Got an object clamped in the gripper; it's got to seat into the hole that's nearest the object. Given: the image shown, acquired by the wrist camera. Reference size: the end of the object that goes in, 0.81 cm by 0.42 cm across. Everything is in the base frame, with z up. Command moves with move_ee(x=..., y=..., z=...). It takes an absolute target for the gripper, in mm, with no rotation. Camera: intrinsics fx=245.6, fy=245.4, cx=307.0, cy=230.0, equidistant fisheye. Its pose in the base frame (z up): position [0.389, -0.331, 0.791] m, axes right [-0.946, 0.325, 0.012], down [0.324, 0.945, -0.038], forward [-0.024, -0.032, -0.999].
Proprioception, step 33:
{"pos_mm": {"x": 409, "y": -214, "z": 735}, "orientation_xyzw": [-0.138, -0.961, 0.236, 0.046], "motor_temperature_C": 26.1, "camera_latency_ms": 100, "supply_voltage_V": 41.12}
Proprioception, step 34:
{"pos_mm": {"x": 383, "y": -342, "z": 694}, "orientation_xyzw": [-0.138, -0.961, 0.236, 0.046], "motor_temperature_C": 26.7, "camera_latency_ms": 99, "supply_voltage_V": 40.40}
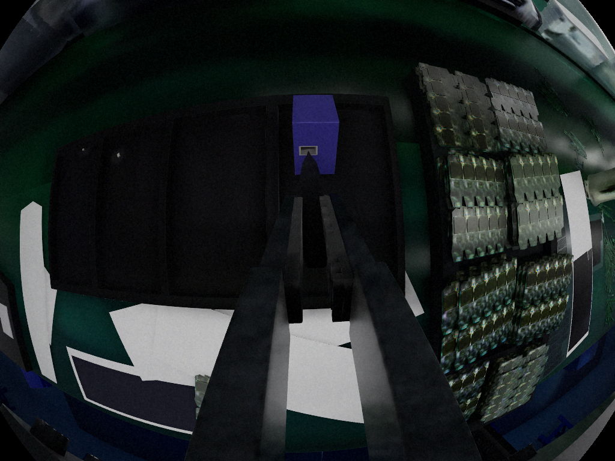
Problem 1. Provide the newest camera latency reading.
99 ms
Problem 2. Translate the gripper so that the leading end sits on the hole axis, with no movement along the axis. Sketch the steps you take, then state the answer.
Now at {"x": 383, "y": -342, "z": 694}
Move by {"x": 0, "y": 1, "z": -2}
x: 383 + 0 = 383
y: -342 + 1 = -341
z: 694 - 2 = 692
So: move_ee(x=383, y=-341, z=692)
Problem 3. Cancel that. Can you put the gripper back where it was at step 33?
move_ee(x=409, y=-214, z=735)
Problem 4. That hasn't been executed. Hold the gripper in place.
move_ee(x=383, y=-342, z=694)
